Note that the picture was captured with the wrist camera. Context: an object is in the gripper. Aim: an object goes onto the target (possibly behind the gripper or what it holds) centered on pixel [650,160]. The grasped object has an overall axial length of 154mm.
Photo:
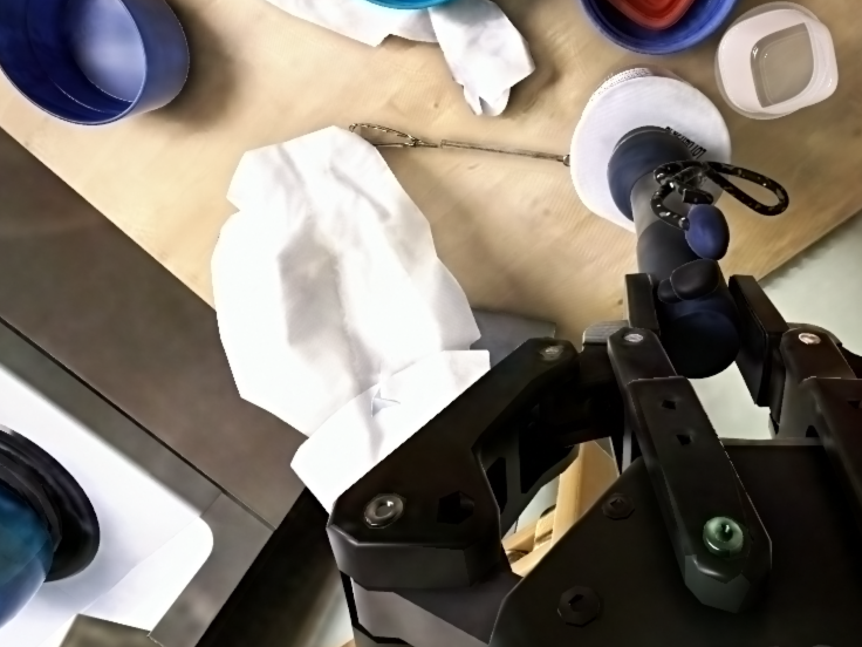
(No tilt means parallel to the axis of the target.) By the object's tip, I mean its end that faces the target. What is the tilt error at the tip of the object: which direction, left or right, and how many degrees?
Left, 2°
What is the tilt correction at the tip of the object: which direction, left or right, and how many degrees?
Right, 2°
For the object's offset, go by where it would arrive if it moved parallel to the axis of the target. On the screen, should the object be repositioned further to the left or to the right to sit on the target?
It should be repositioned further to the right.
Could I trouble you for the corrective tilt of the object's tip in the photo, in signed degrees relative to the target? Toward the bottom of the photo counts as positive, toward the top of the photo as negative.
+6°
